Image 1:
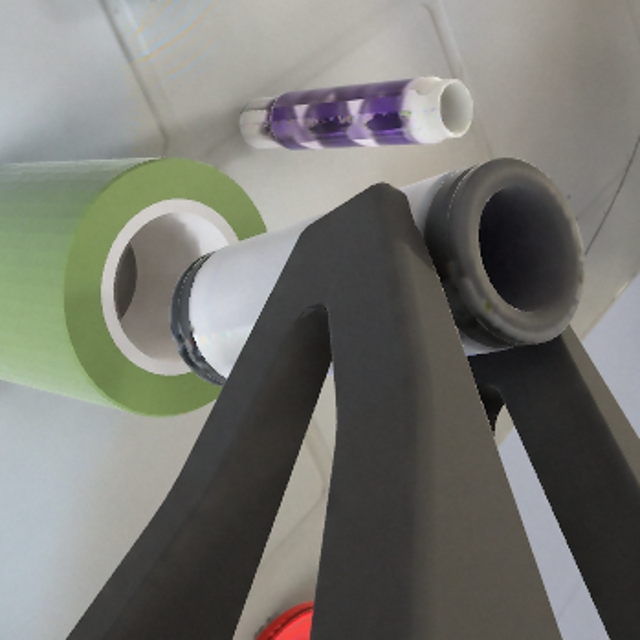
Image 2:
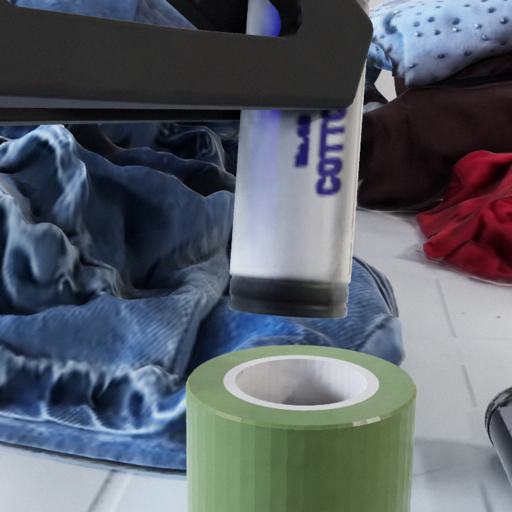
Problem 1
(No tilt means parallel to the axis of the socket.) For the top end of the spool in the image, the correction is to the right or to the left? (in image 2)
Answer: left

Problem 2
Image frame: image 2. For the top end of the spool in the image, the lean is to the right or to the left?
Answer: right

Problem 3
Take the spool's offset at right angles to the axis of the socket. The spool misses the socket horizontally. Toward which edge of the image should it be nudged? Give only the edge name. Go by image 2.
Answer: right

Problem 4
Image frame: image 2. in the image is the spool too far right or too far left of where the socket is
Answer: too far left

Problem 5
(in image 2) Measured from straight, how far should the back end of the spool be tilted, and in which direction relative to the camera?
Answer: 13°, toward the camera

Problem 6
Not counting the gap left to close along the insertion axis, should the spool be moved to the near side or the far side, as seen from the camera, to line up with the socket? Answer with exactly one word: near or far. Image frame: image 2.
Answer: far
